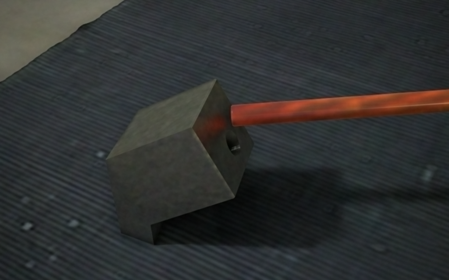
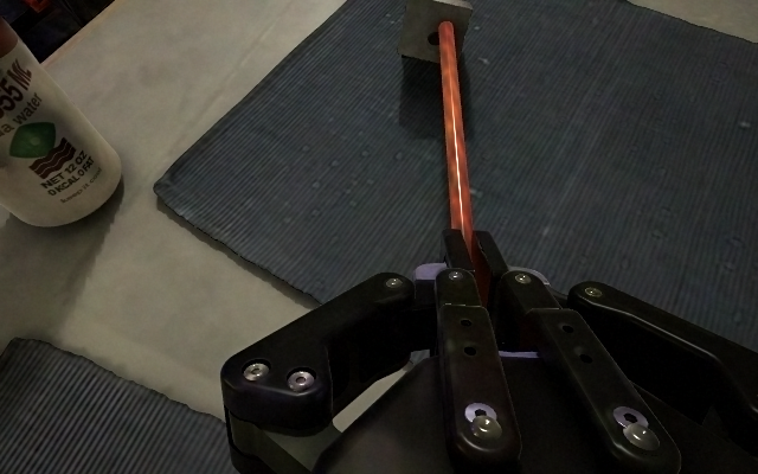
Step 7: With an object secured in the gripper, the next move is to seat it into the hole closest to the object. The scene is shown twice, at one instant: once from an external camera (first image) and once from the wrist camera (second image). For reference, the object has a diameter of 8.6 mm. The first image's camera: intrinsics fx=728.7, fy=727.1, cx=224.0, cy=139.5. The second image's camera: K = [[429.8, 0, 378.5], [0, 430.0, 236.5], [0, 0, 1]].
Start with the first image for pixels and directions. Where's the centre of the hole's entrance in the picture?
(233, 143)
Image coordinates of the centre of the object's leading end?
(232, 115)
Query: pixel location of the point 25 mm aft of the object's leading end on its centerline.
(294, 111)
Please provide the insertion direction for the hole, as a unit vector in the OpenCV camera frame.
[-0.85, 0.31, 0.43]
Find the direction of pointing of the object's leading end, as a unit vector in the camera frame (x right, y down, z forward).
[-0.99, 0.07, 0.13]
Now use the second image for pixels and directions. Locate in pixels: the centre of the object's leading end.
(445, 27)
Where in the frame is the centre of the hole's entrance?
(435, 41)
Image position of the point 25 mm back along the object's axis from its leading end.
(447, 52)
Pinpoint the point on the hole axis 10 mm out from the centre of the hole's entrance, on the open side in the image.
(434, 44)
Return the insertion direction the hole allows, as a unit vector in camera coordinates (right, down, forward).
[0.13, -0.54, 0.83]
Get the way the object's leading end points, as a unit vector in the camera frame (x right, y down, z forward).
[0.04, -0.83, 0.55]
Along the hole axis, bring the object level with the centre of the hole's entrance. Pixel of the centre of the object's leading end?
(445, 26)
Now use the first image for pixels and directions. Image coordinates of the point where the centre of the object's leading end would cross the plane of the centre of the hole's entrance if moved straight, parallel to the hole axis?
(224, 118)
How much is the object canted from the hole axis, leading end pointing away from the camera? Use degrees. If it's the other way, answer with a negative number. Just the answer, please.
-18
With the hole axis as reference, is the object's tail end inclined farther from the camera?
yes
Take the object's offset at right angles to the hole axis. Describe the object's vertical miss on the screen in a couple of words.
Too far up
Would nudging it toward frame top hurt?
Yes
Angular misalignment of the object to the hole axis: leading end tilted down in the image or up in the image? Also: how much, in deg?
16° up
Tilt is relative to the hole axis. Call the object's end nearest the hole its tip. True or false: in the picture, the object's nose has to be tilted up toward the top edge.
False
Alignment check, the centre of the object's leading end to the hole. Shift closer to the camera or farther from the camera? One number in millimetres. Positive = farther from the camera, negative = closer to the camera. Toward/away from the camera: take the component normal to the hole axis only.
+0.1
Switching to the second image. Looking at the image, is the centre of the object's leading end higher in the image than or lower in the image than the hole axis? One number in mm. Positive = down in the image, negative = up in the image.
-8.6
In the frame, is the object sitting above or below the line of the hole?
Above
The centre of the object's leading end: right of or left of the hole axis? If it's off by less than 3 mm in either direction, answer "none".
right
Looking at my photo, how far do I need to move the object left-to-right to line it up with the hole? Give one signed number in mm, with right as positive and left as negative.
-5.8 mm
